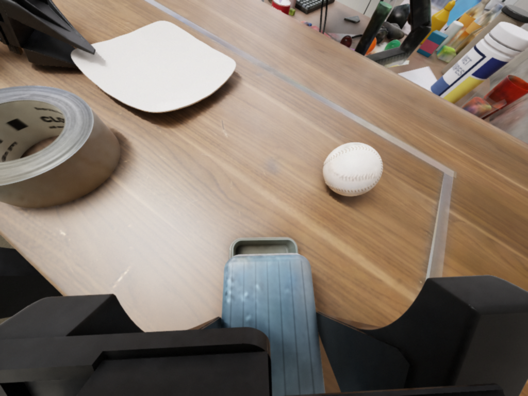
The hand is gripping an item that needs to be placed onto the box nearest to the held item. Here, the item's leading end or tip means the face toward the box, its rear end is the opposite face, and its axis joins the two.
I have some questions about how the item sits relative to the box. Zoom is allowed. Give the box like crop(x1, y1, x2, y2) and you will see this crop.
crop(160, 146, 410, 396)
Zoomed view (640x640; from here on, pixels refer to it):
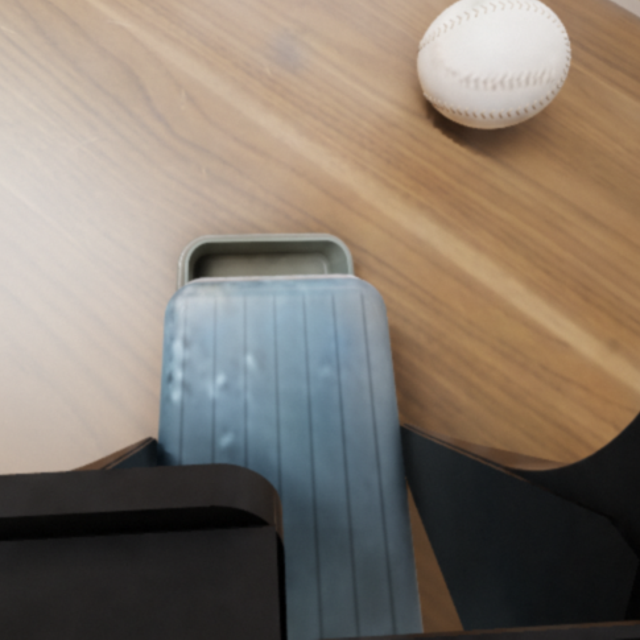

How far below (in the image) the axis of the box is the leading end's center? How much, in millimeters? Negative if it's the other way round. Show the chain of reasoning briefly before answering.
Leading end at (279, 462), box at (276, 385)
Gap along the axis ≈ 17.5 mm
Pushed straight on, it lands at (270, 449)
Its miss has a component of 64.2 px down in the image
Scale that way ≈ 3.09 px/mm
Offset = 64.2 / 3.09 = 20.8 mm
Answer: 20.8

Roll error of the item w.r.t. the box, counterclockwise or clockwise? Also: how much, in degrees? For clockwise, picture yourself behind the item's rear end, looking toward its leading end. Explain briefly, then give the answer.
Across its leading end, its midline runs from (162, 466) to (395, 458)
Matched to the box, that would run from (162, 468) to (394, 456)
So it's rolled about 1° clockwise
Answer: 1 degree clockwise

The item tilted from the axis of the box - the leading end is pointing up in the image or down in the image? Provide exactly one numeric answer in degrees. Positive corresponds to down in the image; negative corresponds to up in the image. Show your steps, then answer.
Leading end at (279, 462)
20 mm back along its center line: (281, 487)
If it were straight, that would be at (291, 481)
The difference has a component of 5.5 px down in the image
At about 4.25 px/mm, that's 5.5 / 4.25 = 1.3 mm
Its rear end leans asin(1.3 / 20) = 4° that way, so its leading end points up in the image
Answer: -4

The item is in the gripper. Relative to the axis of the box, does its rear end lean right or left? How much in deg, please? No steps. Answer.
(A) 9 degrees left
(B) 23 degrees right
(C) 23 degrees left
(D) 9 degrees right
A

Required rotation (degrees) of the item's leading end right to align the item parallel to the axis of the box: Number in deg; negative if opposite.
-9

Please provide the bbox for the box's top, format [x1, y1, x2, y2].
[173, 235, 388, 596]

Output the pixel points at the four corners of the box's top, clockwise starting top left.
(184, 238), (348, 235), (388, 565), (173, 596)
